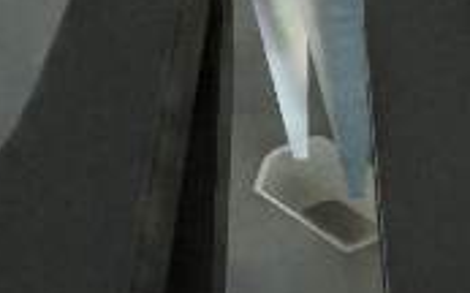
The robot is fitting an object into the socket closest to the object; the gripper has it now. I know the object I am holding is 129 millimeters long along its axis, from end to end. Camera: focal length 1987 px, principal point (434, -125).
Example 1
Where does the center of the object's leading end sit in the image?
(329, 173)
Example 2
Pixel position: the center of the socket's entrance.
(334, 193)
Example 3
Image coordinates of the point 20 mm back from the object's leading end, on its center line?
(319, 104)
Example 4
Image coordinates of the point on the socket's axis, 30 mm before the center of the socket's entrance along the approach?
(302, 66)
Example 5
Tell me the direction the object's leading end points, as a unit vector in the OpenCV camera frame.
[0.00, 0.46, 0.89]
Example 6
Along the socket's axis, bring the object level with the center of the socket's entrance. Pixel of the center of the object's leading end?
(334, 194)
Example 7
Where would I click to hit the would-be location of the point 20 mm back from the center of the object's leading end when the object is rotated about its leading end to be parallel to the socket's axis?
(307, 88)
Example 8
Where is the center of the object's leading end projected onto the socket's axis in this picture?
(329, 172)
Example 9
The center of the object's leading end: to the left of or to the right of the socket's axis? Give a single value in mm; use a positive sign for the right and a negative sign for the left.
-0.1
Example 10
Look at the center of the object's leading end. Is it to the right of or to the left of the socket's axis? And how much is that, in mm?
0.1 mm left
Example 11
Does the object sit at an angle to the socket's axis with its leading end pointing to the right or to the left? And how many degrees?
2° left
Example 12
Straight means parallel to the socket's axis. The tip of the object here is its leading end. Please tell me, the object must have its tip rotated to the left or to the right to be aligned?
To the right.
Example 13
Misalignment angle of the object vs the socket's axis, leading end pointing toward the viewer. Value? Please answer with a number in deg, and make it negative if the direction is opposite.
-5
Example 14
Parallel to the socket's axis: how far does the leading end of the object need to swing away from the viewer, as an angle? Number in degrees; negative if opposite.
-5
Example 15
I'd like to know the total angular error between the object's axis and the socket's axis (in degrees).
6
